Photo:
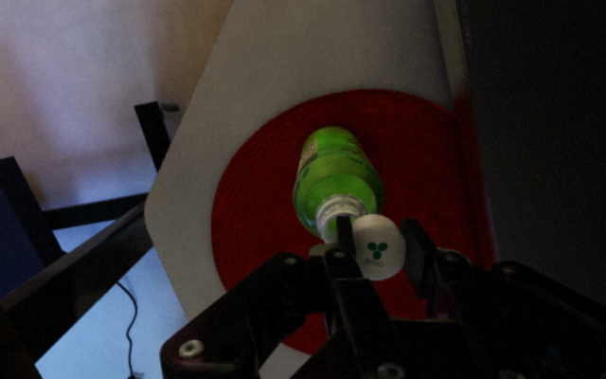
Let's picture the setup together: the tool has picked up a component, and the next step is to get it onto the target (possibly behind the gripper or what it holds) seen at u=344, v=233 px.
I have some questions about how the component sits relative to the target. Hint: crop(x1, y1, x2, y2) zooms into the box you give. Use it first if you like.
crop(270, 130, 450, 310)
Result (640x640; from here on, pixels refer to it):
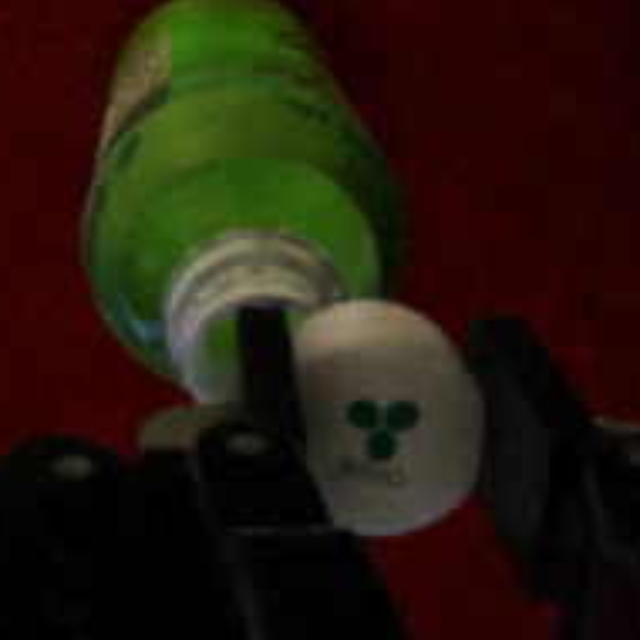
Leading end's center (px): (362, 392)
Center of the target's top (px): (263, 366)
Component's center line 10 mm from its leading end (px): (373, 418)
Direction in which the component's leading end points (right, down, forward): [0.05, -0.22, 0.97]
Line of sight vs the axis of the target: 26 degrees
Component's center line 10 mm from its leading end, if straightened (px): (373, 425)
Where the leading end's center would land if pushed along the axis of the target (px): (354, 368)
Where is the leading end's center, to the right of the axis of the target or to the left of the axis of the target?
Right
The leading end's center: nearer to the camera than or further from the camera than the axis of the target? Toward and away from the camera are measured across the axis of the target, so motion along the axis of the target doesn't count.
Further
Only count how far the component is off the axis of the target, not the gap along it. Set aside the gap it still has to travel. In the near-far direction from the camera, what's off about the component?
It's too far from the camera.
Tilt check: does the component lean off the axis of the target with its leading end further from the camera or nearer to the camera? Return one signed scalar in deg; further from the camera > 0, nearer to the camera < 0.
6
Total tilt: 6 degrees
